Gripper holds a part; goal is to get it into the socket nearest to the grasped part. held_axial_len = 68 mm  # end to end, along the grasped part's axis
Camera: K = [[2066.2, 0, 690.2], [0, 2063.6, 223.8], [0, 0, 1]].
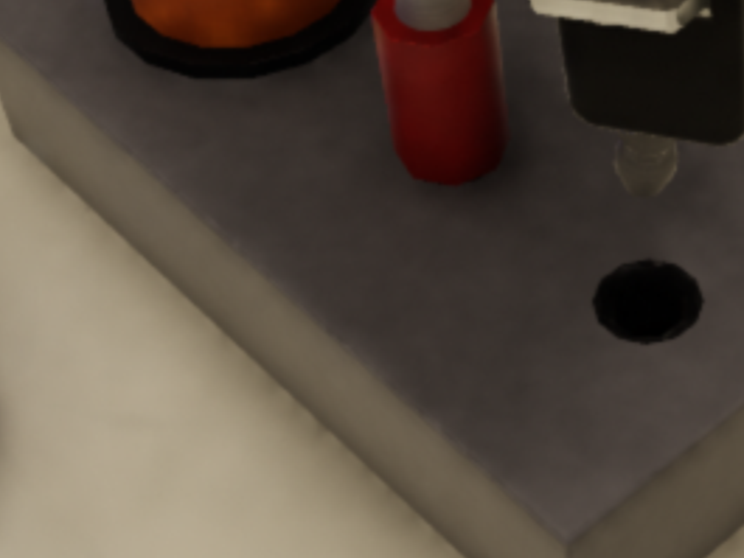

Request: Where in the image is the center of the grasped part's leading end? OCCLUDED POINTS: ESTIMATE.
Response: [643, 184]

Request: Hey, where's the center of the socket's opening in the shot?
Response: [648, 301]

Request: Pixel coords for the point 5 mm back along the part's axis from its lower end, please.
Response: [645, 159]

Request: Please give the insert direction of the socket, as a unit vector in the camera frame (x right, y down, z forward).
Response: [0.01, 0.67, 0.74]

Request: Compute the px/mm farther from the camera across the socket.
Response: 5.5

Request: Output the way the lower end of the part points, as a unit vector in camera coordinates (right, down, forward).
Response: [-0.08, 0.65, 0.76]

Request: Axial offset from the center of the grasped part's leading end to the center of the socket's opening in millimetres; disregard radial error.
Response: 23.7 mm

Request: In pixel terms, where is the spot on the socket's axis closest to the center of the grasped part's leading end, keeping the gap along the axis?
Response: [642, 184]

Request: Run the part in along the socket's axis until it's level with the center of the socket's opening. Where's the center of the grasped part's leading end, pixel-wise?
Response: [648, 301]

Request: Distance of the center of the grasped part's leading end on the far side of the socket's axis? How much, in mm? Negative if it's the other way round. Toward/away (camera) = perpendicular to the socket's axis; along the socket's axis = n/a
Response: -0.1
